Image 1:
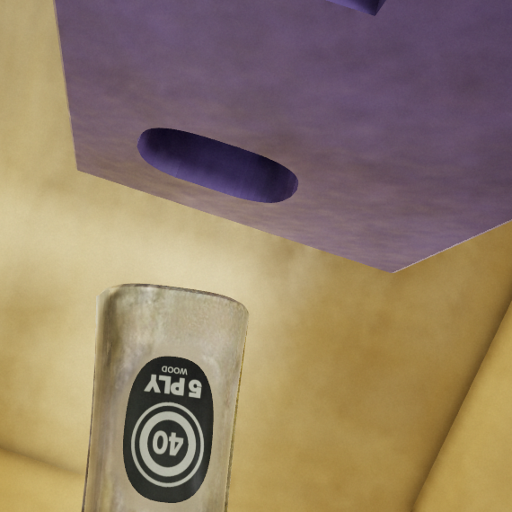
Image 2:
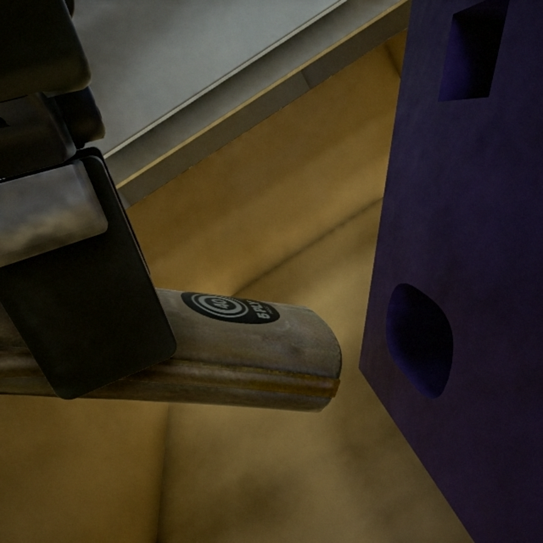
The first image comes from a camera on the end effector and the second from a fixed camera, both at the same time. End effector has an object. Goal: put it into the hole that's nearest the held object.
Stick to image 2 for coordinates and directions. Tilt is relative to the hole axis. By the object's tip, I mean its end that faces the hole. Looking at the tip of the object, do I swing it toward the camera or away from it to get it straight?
Toward
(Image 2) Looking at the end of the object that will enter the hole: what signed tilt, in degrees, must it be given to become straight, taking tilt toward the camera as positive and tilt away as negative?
16°
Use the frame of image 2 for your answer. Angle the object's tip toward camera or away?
toward
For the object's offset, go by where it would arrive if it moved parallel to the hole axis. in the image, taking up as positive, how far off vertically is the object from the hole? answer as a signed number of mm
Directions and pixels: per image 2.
-4 mm
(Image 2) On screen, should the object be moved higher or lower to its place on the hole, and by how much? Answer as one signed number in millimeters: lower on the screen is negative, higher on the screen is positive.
+4 mm
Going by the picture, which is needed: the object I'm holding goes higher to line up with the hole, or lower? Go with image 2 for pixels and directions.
higher
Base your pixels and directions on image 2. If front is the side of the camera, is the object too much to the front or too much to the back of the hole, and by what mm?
Too much to the back, 2 mm.
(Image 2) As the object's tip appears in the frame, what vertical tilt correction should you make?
Tip tilted up
